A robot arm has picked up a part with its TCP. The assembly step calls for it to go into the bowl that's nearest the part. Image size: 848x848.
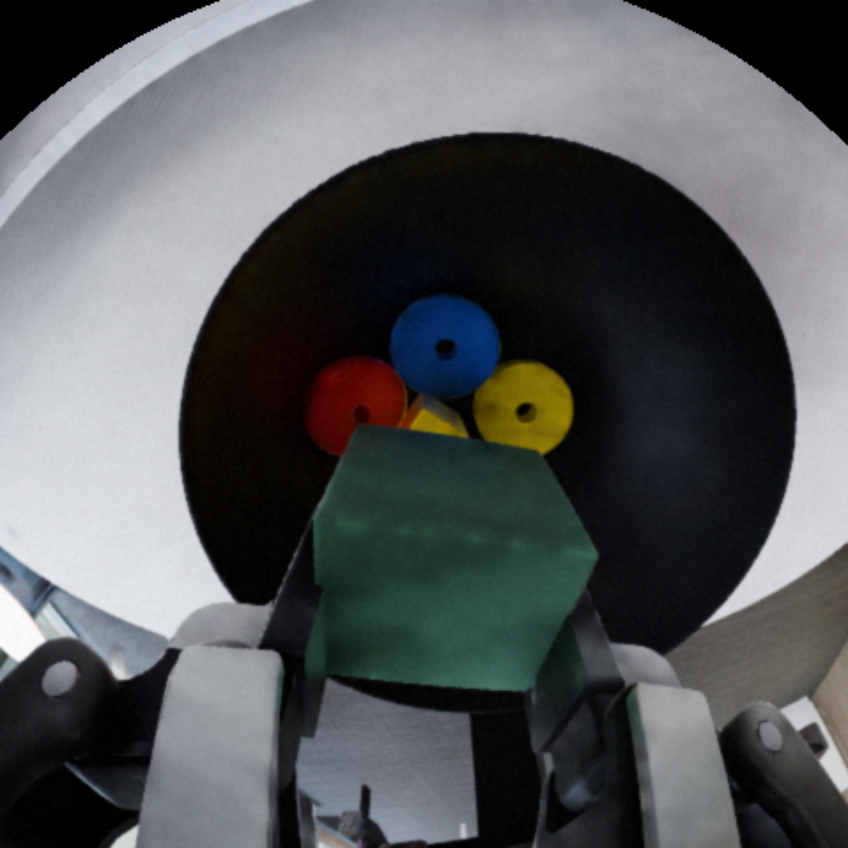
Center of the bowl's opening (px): [526, 515]
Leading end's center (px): [438, 501]
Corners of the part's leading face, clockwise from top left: [356, 421], [541, 449], [503, 568], [349, 549]
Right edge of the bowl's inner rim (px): [790, 451]
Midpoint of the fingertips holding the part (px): [434, 552]
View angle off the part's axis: 29.3°
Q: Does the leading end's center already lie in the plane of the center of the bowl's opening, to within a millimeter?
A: No
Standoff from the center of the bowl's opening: 5.8 mm
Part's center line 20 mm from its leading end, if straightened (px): [442, 557]
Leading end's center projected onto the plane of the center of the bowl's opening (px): [437, 489]
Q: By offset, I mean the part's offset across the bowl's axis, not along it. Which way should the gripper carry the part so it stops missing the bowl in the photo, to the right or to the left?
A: It should carry it to the right.
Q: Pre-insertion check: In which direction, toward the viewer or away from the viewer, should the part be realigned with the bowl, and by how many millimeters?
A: Away from the viewer, 12.8 mm
